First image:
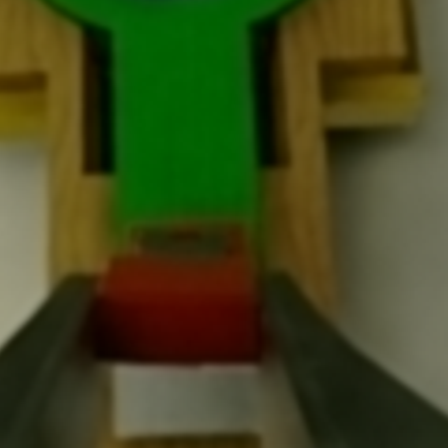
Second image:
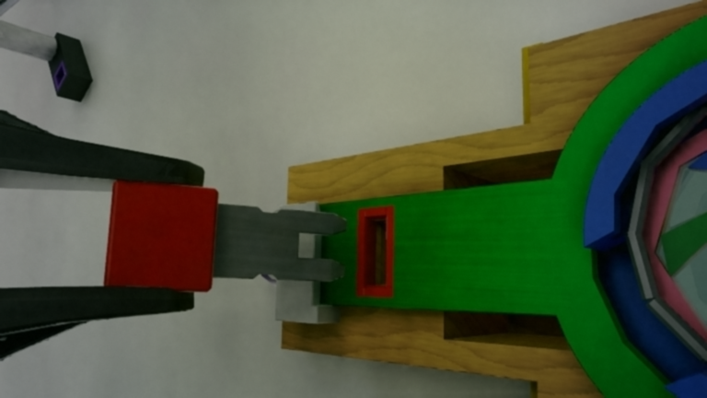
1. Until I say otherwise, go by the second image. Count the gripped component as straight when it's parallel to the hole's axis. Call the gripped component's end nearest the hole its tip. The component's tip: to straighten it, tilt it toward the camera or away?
Away, by 25°.
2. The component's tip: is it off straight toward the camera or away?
Toward, by 25°.
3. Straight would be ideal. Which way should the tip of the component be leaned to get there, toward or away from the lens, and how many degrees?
Away from the lens, 25°
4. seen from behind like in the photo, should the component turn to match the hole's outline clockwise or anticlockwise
anticlockwise
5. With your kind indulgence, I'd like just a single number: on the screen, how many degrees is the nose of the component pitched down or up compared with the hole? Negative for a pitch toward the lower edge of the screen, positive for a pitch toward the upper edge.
+2°
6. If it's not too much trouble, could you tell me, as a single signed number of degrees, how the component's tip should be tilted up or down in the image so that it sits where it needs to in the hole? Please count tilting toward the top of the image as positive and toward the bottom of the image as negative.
-2°
